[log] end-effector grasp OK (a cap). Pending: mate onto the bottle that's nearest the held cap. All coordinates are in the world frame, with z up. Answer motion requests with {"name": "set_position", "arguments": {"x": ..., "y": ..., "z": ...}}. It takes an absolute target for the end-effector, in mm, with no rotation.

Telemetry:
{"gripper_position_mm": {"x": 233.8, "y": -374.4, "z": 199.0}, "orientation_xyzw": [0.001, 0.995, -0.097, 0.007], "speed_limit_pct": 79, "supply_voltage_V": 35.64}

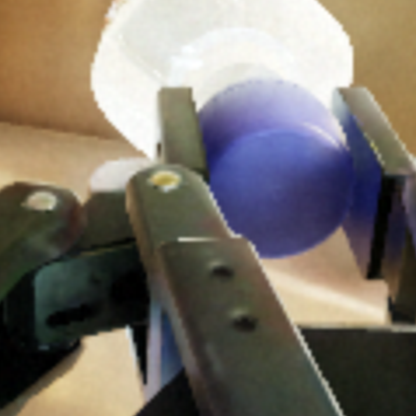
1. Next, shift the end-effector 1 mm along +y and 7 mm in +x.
{"name": "set_position", "arguments": {"x": 240.8, "y": -373.4, "z": 199.0}}
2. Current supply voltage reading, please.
35.64 V
